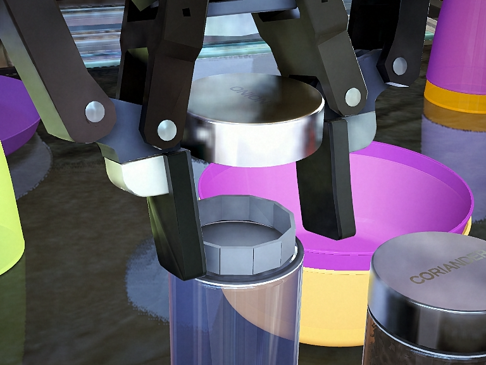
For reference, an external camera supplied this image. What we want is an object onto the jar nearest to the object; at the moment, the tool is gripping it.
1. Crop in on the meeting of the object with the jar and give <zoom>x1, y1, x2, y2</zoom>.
<zoom>70, 20, 340, 290</zoom>
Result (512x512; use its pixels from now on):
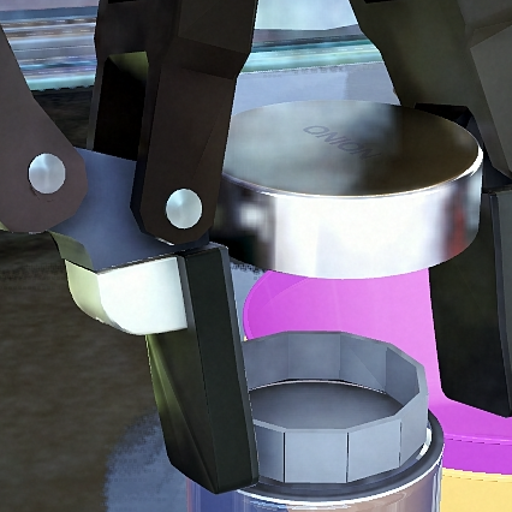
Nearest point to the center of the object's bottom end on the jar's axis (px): (317, 216)
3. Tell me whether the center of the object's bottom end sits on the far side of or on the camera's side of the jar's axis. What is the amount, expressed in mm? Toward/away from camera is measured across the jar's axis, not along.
Camera's side, 1.6 mm
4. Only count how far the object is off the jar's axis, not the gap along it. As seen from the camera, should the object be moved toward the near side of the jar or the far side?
far
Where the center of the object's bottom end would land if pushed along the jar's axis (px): (335, 383)
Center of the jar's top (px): (315, 378)
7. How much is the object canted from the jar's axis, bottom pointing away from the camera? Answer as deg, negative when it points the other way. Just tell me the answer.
1.8
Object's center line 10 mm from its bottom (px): (339, 159)
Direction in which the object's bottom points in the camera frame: [-0.02, 0.90, 0.44]
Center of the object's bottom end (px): (338, 220)
